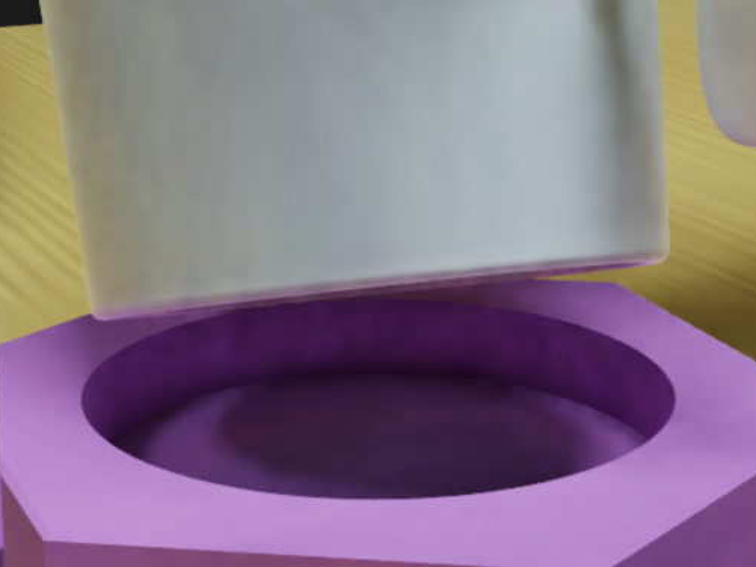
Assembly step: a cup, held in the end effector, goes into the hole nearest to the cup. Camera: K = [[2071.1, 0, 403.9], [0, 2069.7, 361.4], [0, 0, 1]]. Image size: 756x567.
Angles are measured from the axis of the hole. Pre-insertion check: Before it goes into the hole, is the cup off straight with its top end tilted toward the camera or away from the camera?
Its top end is tilted 18° away from the camera.

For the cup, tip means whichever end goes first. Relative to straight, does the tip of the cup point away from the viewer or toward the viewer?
toward

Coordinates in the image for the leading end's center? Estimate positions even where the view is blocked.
x=381, y=294

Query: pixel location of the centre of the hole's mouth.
x=379, y=386

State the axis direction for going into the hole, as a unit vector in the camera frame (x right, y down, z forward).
[-0.01, 0.94, 0.33]

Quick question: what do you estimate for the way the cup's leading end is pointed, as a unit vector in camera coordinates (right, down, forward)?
[0.09, 1.00, 0.03]

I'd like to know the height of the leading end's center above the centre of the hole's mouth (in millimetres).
13.1 mm

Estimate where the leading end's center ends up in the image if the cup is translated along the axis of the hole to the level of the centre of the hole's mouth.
x=381, y=386

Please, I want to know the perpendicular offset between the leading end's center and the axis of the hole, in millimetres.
0.2 mm
